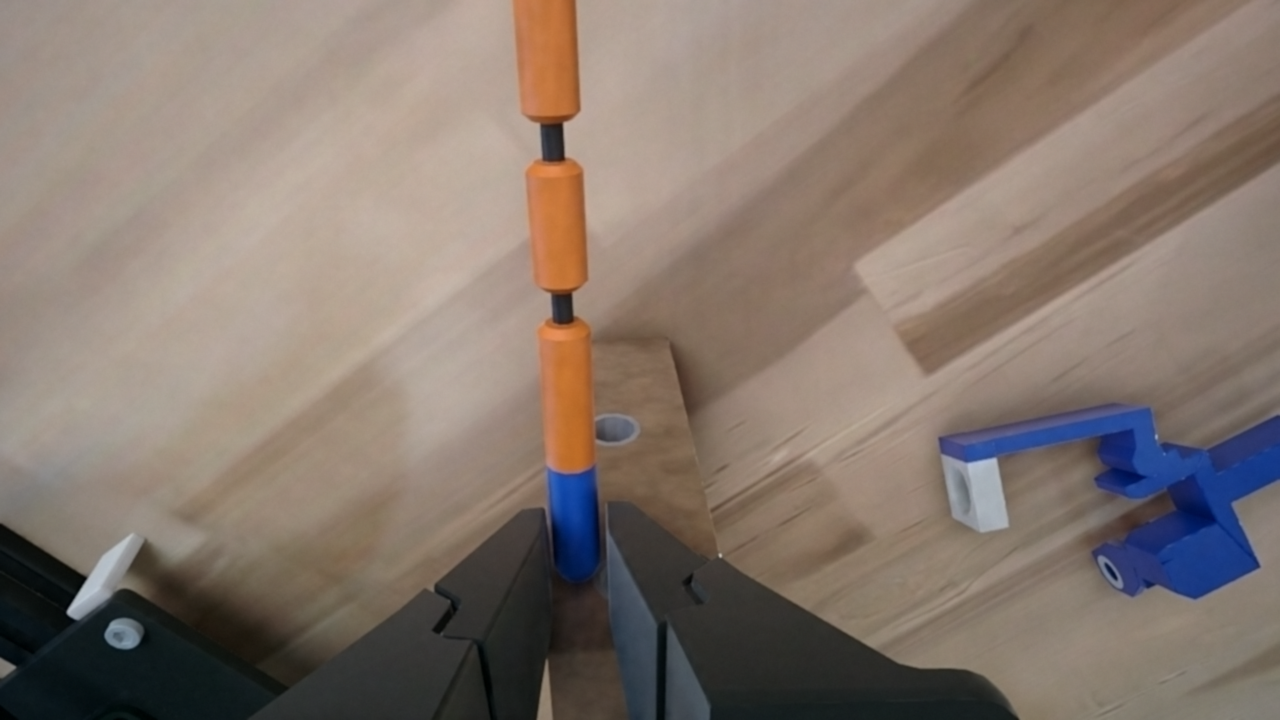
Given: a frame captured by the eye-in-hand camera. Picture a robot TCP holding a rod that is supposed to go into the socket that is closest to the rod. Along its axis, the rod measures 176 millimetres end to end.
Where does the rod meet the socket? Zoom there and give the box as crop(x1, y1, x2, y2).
crop(440, 420, 700, 680)
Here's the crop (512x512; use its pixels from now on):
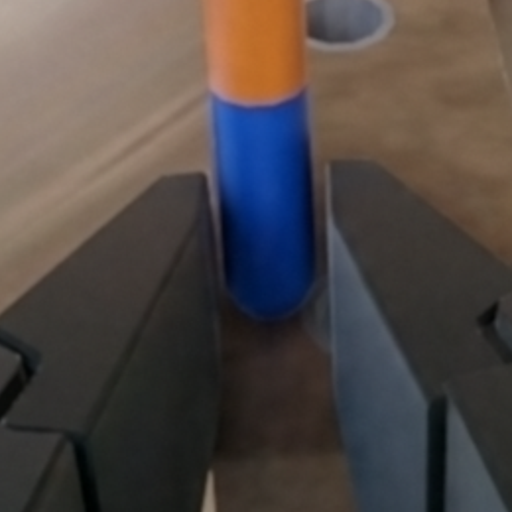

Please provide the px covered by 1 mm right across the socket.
11.3

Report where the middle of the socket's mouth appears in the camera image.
[370, 310]

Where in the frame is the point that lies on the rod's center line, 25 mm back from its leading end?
[258, 67]

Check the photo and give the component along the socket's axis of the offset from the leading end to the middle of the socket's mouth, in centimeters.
0.08 cm

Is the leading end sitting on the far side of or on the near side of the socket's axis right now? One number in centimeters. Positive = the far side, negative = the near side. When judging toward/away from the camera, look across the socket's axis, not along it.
-0.02

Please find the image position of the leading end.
[272, 309]

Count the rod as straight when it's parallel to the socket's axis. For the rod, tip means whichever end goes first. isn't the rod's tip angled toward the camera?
yes

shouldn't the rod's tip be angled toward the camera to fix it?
no

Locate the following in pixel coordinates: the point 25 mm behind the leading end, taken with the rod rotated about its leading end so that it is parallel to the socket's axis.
[259, 80]
